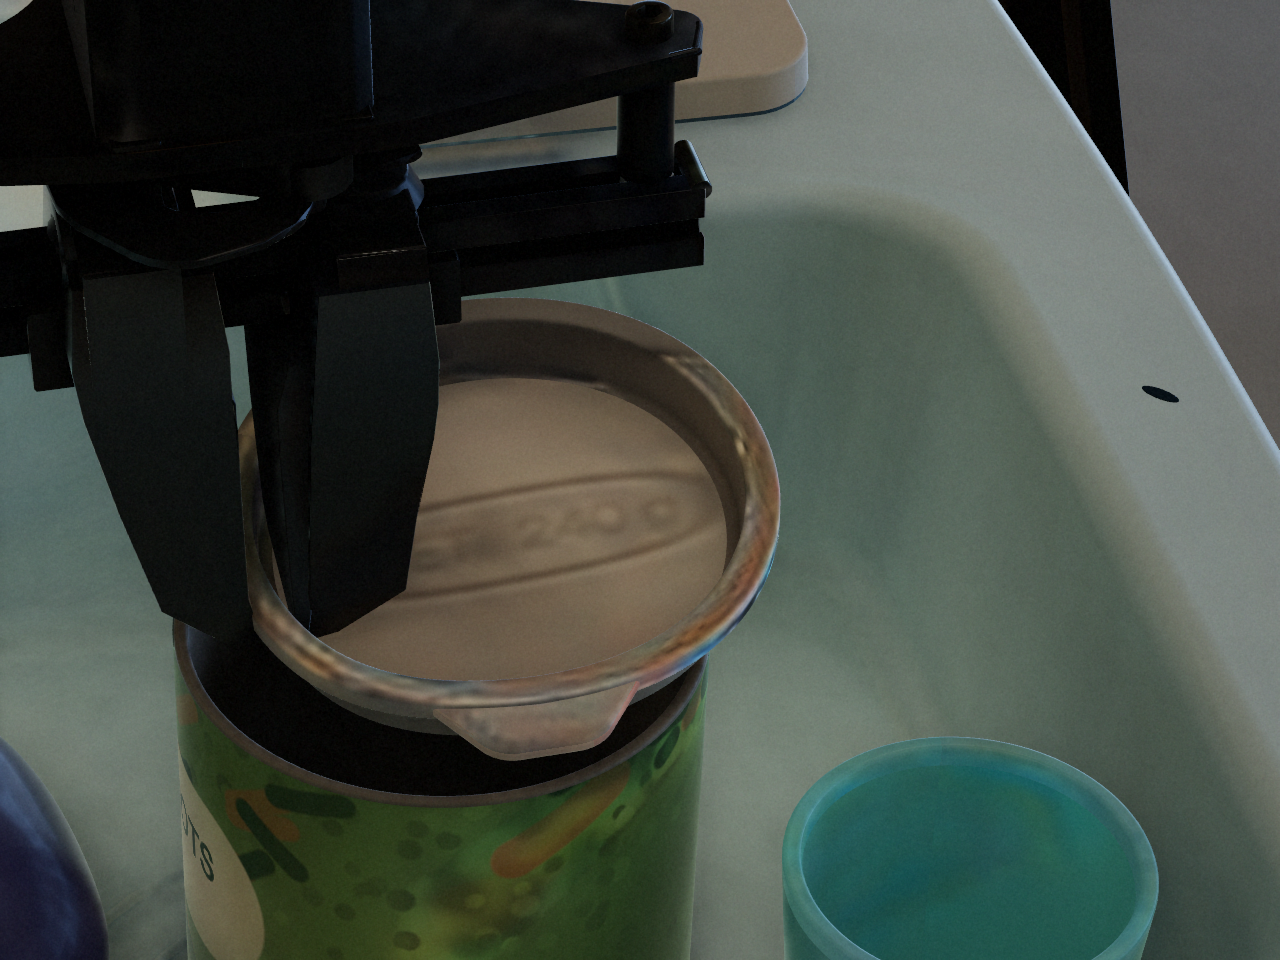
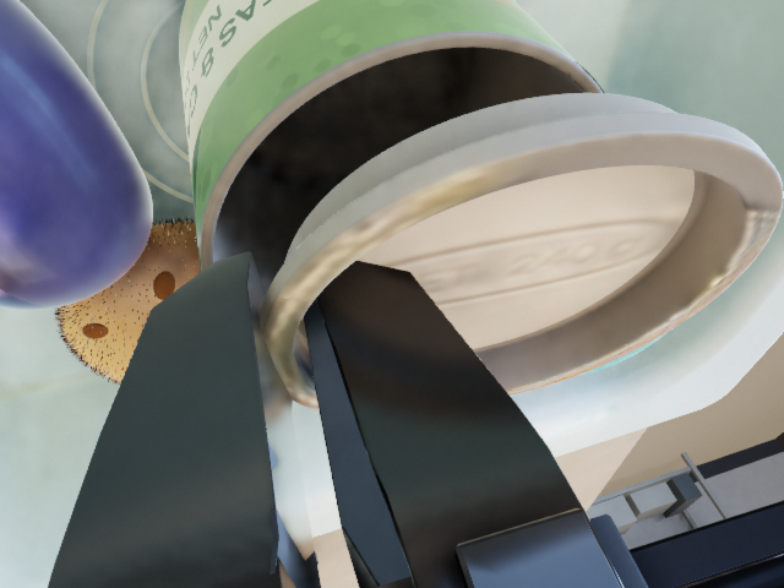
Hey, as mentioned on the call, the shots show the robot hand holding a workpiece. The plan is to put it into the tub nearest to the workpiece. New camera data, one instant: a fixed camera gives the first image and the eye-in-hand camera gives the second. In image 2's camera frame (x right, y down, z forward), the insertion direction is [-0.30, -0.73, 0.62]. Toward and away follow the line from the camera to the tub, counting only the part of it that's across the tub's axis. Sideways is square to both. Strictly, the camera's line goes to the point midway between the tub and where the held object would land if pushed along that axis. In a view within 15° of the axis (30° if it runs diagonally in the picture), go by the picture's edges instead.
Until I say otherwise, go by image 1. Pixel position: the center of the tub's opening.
[442, 621]
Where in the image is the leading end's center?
[500, 552]
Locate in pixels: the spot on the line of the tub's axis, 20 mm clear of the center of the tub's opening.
[445, 486]
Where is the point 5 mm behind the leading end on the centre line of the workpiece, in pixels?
[499, 524]
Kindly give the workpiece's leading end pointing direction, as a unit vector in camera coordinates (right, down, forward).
[0.00, 0.66, 0.75]
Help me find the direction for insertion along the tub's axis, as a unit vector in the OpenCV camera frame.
[-0.05, 0.78, 0.62]
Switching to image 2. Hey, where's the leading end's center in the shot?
[489, 261]
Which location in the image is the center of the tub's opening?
[422, 246]
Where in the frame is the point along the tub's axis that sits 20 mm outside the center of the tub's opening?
[475, 354]
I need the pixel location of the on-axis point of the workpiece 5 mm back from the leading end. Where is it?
[501, 292]
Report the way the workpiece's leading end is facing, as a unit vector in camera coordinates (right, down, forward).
[-0.22, -0.84, 0.50]
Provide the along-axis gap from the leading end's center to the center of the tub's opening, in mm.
8
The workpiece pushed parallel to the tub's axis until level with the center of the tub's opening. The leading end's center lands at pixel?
[468, 225]
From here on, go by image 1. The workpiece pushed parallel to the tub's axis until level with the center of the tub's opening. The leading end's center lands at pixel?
[499, 603]
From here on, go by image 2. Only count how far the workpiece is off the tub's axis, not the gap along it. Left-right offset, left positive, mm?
-7 mm
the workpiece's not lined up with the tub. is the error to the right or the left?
to the right
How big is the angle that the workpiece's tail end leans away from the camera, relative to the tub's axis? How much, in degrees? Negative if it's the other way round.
7
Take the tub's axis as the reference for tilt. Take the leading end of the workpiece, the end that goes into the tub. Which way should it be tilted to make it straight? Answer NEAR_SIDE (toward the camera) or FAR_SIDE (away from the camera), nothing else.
FAR_SIDE
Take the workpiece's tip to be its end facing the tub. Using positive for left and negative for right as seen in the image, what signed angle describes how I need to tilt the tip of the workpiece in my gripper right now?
8°
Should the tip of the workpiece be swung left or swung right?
It should be swung left.
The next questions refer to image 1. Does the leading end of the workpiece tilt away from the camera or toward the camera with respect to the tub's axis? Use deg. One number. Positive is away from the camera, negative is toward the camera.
10
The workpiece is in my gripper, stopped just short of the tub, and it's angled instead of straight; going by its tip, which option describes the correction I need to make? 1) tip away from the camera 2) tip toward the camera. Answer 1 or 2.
2
